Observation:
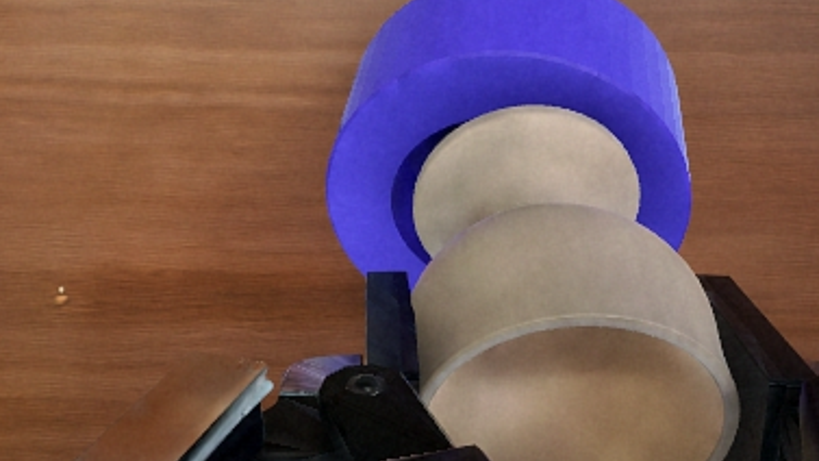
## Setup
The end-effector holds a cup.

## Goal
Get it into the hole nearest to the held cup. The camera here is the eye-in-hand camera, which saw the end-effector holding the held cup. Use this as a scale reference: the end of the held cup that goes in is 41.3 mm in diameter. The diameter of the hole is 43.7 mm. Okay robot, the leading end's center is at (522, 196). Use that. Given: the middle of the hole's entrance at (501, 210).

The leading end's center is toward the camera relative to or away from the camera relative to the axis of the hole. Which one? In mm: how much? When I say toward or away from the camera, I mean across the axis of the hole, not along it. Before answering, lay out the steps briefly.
Leading end at (522, 196), hole at (501, 210)
Gap along the axis ≈ 4.3 mm
Pushed straight in, it lands at (523, 182)
Its miss has a component of 29.1 px toward the camera
Scale that way ≈ 4.08 px/mm
Offset = 29.1 / 4.08 = 7.1 mm
Answer: 7.1 mm toward
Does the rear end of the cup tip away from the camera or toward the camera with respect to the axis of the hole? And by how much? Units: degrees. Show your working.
If it were straight, the cup would be seen about 38° from end-on
It's seen about 37° from end-on
Its rear end leans 38 - 37 = 1° toward the camera, so its leading end points away from the camera
Answer: 1° toward
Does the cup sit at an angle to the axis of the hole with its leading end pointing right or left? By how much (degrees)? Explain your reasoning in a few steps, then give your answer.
Leading end at (522, 196)
50 mm back along its center line: (562, 394)
If it were straight, that would be at (509, 399)
The difference has a component of 52.7 px right
At about 6.86 px/mm, that's 52.7 / 6.86 = 7.7 mm
Its rear end leans asin(7.7 / 50) = 9° that way, so its leading end points left
Answer: 9° left
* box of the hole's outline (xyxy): [391, 117, 616, 291]
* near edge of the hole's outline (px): (507, 116)
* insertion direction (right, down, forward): [0.19, -0.63, 0.75]
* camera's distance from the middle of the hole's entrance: 20.0 cm
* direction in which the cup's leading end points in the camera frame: [0.04, -0.61, 0.79]
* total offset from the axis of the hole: 8.1 mm
